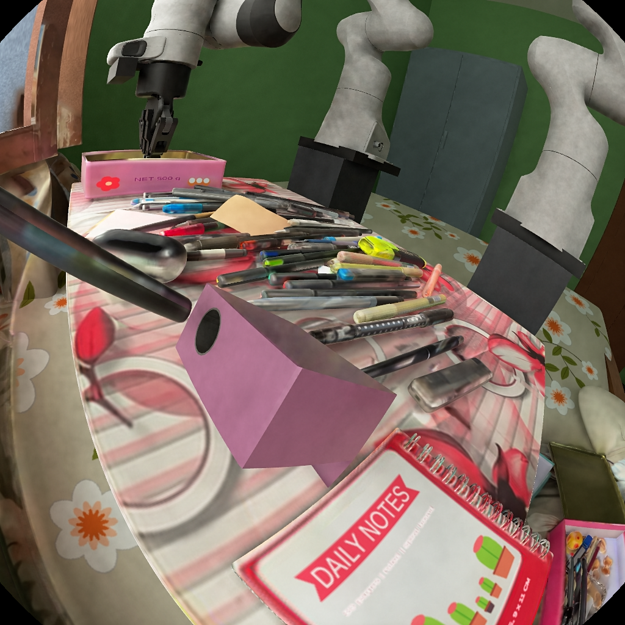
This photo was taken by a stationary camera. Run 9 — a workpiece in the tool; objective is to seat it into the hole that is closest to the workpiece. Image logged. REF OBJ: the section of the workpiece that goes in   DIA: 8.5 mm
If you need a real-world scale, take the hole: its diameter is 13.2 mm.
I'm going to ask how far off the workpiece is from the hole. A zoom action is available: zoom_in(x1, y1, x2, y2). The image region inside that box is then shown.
zoom_in(80, 230, 280, 430)
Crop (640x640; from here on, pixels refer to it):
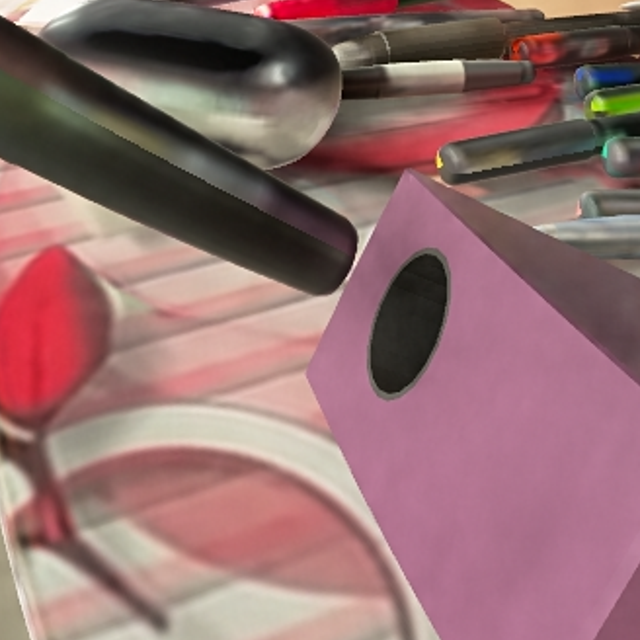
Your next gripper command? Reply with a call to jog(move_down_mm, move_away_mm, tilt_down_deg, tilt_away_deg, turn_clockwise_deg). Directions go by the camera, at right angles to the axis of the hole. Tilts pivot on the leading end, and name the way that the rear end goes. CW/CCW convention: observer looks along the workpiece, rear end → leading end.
jog(2.8, 1.1, 3, 0, 0)
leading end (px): x=343, y=263
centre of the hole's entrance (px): x=406, y=322
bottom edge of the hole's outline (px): x=382, y=392
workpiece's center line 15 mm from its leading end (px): x=190, y=188
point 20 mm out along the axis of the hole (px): x=206, y=245
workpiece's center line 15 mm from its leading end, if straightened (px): x=186, y=197
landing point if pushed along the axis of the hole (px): x=422, y=295
